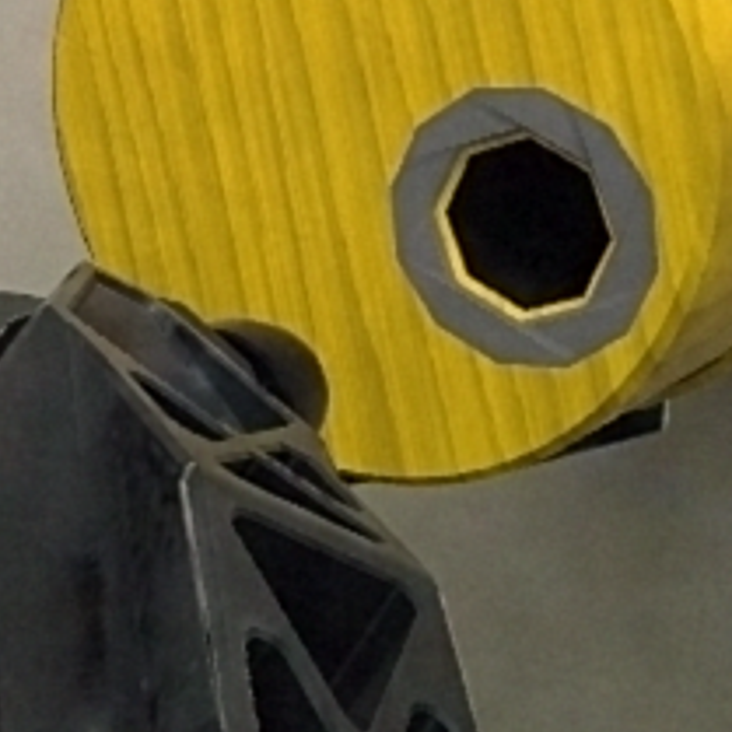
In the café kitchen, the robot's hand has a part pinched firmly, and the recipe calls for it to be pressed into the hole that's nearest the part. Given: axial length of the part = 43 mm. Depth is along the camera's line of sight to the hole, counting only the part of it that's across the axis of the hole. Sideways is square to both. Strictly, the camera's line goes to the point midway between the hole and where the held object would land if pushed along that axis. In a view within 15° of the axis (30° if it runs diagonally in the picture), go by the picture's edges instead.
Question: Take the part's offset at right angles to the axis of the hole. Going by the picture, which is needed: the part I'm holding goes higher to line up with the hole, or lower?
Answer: higher

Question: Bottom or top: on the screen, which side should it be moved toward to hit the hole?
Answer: top

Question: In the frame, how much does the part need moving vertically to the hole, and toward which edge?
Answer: 3 mm, toward the top edge

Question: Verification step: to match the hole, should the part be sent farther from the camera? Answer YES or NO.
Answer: NO

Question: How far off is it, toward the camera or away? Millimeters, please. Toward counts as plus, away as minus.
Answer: -7 mm

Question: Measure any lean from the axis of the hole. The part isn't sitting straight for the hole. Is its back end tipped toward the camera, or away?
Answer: Toward
